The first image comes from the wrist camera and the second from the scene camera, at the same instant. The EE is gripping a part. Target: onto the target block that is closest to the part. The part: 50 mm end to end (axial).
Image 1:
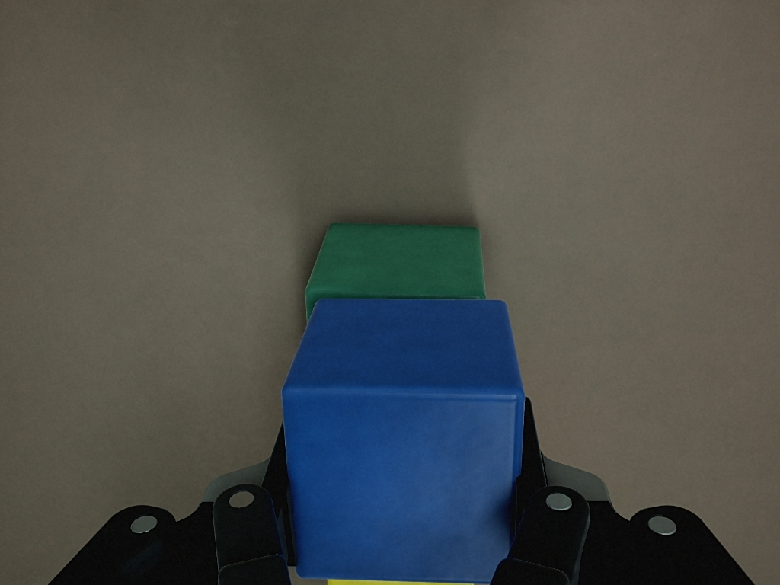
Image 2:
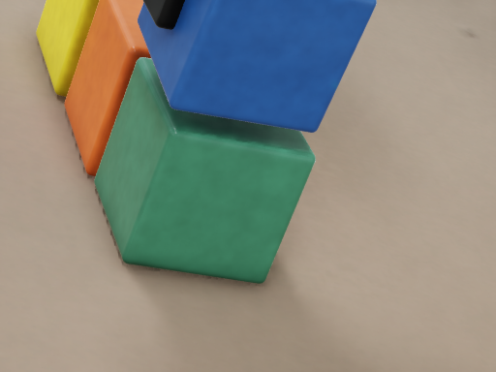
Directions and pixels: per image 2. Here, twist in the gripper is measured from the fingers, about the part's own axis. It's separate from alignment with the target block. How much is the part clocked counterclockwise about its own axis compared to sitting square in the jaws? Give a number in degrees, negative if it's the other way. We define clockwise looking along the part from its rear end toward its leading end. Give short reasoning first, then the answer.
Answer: Across its leading end, its midline runs from (151, 64) to (294, 90)
Square in the fingers, that would run from (151, 66) to (294, 89)
So it's rolled about 1° clockwise
Final answer: -1
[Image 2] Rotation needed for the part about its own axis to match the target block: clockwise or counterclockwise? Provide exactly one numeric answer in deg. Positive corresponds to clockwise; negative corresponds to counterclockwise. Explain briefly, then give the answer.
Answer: Across its leading end, its midline runs from (151, 64) to (294, 90)
Matched to the target block, that would run from (150, 63) to (295, 91)
So it's rolled about 1° counterclockwise
Final answer: 1
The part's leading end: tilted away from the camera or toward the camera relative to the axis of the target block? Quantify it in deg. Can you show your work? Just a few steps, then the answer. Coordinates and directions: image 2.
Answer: Leading end at (224, 78)
20 mm back along its center line: (247, 25)
If it were straight, that would be at (245, 22)
The difference has a component of 2.1 px toward the camera
At about 1.16 px/mm, that's 2.1 / 1.16 = 1.8 mm
Its rear end leans asin(1.8 / 20) = 5° that way, so its leading end points away from the camera
Final answer: 5° away
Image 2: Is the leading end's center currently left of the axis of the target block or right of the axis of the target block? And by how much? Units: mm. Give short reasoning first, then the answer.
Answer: Leading end at (224, 78), target block at (226, 104)
Gap along the axis ≈ 10.2 mm
Pushed straight on, it lands at (213, 106)
Its miss has a component of 11.8 px left
Scale that way ≈ 3.16 px/mm
Offset = 11.8 / 3.16 = 3.7 mm
Final answer: 3.7 mm left
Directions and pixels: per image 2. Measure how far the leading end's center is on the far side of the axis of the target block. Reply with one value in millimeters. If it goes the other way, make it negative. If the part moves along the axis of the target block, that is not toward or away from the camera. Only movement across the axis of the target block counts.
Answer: -4.8
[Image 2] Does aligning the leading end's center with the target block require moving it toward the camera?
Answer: No
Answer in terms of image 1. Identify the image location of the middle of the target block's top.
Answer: (394, 369)
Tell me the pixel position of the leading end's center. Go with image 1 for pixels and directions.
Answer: (411, 381)
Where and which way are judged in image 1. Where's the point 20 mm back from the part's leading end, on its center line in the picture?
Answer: (408, 419)
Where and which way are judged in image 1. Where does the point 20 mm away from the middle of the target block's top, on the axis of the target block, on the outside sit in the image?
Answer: (389, 410)
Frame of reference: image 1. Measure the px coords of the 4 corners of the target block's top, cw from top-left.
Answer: (303, 289), (486, 295), (476, 442), (312, 435)
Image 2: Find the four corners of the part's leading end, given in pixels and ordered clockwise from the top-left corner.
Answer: (134, 21), (273, 48), (316, 136), (169, 111)
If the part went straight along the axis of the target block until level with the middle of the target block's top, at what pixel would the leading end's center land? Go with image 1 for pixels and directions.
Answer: (413, 361)
